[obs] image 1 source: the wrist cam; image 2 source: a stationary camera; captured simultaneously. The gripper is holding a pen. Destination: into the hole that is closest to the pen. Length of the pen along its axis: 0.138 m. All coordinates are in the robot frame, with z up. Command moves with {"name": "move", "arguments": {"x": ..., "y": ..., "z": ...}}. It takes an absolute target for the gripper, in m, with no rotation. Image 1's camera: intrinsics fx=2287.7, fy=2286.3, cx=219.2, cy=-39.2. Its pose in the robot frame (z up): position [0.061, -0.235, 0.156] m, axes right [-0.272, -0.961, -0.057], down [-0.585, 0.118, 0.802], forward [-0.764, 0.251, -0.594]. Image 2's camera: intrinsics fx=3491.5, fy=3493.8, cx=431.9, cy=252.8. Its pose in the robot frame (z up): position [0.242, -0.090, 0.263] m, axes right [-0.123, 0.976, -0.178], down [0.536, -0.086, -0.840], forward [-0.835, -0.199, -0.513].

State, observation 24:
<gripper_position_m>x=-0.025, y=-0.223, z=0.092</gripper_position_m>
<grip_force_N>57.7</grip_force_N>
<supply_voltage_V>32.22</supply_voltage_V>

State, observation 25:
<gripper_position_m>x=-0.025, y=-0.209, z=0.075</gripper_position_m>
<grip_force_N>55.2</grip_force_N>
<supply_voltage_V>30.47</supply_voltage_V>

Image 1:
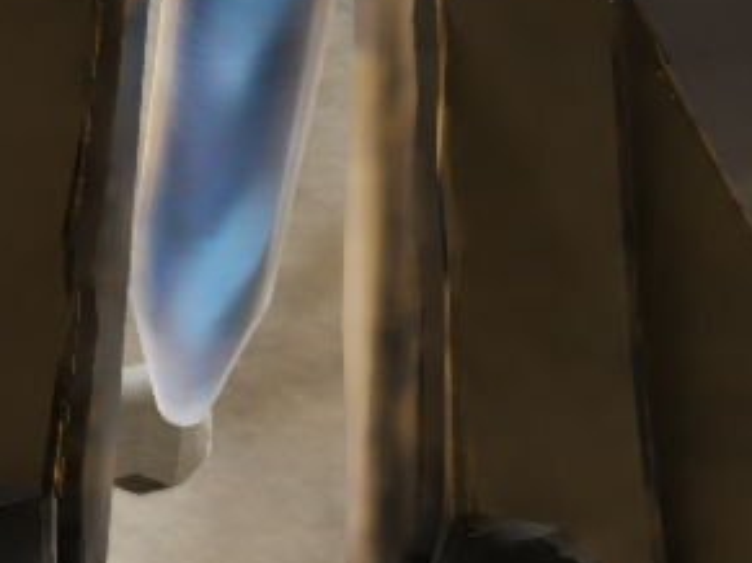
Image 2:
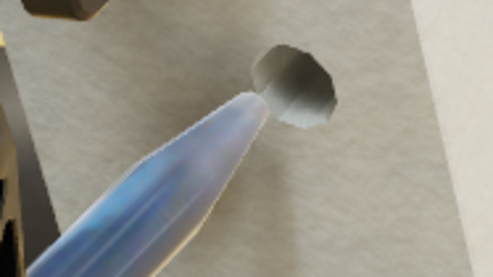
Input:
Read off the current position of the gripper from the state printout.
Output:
x=-0.025, y=-0.209, z=0.075
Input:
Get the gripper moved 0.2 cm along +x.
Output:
{"name": "move", "arguments": {"x": -0.023, "y": -0.209, "z": 0.075}}
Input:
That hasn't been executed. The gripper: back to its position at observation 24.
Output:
{"name": "move", "arguments": {"x": -0.025, "y": -0.223, "z": 0.092}}
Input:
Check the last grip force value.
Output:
55.2 N
